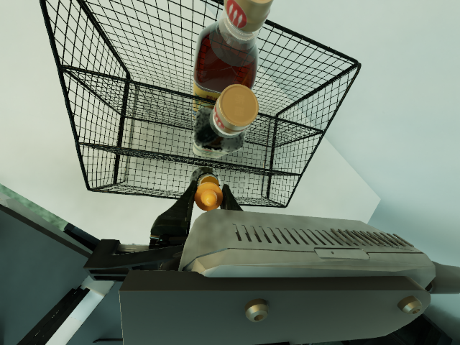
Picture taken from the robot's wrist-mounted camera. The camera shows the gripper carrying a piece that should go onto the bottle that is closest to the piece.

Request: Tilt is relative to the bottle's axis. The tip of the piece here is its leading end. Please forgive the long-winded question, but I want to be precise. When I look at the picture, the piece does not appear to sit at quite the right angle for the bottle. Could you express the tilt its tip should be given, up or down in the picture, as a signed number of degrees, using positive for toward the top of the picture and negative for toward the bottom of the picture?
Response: +4°
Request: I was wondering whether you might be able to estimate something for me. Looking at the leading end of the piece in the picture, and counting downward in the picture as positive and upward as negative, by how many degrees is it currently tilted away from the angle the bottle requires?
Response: +4°
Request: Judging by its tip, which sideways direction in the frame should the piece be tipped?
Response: Left
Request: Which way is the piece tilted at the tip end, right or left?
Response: Right
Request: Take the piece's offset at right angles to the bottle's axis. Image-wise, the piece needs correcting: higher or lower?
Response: Higher
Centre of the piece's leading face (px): (208, 195)
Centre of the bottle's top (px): (209, 185)
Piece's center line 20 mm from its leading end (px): (209, 197)
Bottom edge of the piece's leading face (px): (208, 209)
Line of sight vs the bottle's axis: 10°
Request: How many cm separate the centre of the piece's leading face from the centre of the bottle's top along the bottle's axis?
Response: Hard to tell from nearly end-on: roughly 2.10 to 4.20 cm. A side view would settle it.
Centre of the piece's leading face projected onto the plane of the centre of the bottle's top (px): (206, 192)
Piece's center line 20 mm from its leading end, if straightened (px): (210, 198)
